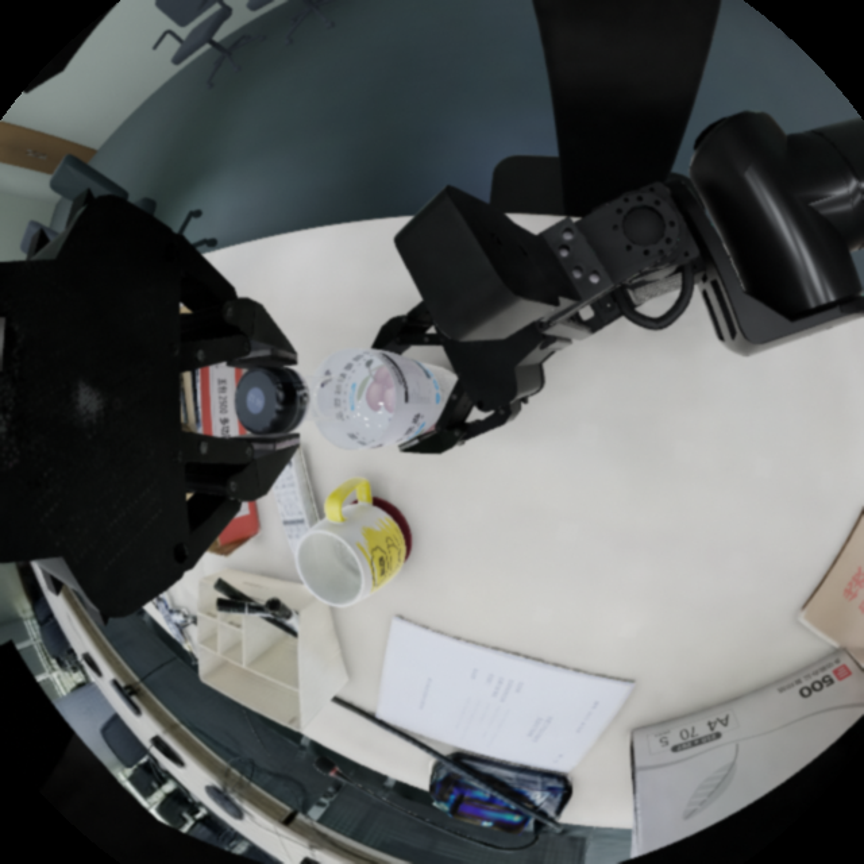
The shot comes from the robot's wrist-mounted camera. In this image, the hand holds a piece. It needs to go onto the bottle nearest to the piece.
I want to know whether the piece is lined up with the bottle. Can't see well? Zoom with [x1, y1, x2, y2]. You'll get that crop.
[230, 340, 370, 480]
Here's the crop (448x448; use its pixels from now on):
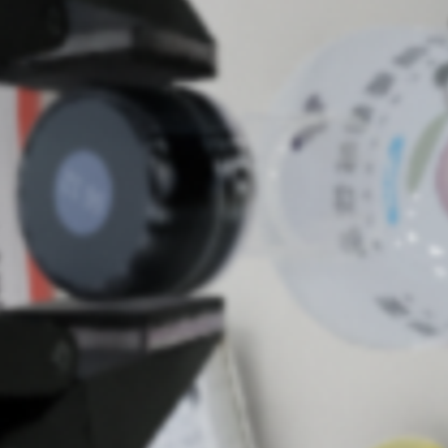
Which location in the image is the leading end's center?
(174, 190)
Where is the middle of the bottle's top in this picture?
(261, 185)
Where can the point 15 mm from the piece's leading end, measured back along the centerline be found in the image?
(108, 191)
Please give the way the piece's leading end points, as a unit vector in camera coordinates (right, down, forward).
[0.29, -0.08, 0.95]
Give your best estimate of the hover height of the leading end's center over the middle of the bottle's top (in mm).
23 mm
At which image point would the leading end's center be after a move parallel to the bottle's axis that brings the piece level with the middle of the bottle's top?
(269, 189)
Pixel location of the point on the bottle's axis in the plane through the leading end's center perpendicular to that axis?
(166, 185)
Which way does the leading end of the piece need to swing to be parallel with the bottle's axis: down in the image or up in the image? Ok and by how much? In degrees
0 degrees
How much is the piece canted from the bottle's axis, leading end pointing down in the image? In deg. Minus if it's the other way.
0
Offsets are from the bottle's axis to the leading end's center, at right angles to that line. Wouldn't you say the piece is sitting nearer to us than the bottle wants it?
Yes
